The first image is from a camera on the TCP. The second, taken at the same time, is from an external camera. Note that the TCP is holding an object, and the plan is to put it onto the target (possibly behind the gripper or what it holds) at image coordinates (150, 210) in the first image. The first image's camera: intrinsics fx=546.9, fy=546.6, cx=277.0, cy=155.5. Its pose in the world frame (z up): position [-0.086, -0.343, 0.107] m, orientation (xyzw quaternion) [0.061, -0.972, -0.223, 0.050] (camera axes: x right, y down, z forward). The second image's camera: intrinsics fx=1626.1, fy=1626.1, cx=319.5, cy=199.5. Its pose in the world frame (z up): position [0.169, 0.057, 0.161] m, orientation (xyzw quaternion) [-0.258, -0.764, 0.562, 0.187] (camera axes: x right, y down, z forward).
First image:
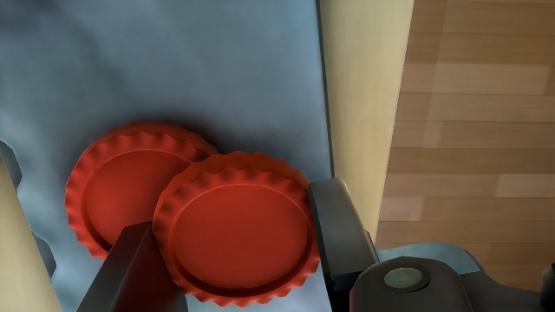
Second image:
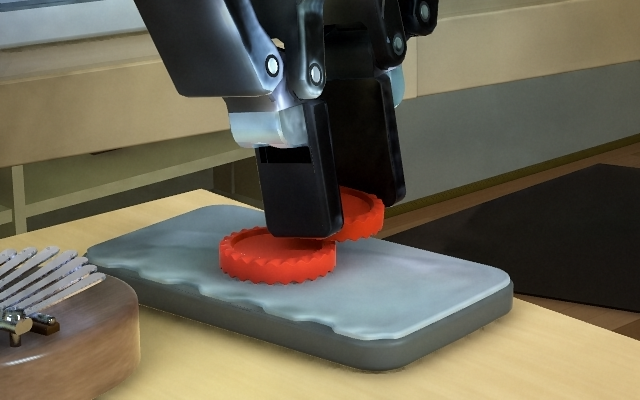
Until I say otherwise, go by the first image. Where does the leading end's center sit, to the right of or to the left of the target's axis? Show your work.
Leading end at (240,222), target at (150,210)
Gap along the axis ≈ 2.3 mm
Pushed straight on, it lands at (239,216)
Its miss has a component of 89.1 px to the right
Scale that way ≈ 5.27 px/mm
Offset = 89.1 / 5.27 = 16.9 mm
Answer: right

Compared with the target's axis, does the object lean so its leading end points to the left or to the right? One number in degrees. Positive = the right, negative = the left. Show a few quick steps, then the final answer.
Leading end at (240,222)
10 mm back along its center line: (242,257)
If it were straight, that would be at (240,254)
The difference has a component of 2.0 px to the right
At about 5.75 px/mm, that's 2.0 / 5.75 = 0.3 mm
Its rear end leans asin(0.3 / 10) = 2° that way, so its leading end points to the left
Answer: -2

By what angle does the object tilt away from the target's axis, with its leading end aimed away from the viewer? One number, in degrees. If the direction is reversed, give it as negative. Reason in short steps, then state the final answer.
If it were straight, the object would be seen about 33° from end-on
It's seen about 37° from end-on
Its rear end leans 37 - 33 = 4° away from the viewer, so its leading end points toward the viewer
Answer: -4
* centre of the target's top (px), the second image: (277,242)
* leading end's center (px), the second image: (325,222)
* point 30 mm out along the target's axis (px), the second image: (276,136)
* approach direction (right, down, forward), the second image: [0.00, 0.95, 0.30]
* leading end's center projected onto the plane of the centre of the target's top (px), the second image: (325,230)

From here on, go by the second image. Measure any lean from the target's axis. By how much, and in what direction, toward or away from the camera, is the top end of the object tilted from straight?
2° toward the camera

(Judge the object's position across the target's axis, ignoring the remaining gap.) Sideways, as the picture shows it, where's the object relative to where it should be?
Too far right

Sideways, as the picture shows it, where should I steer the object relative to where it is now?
Further left

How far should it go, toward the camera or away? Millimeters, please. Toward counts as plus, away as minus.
+10.4 mm
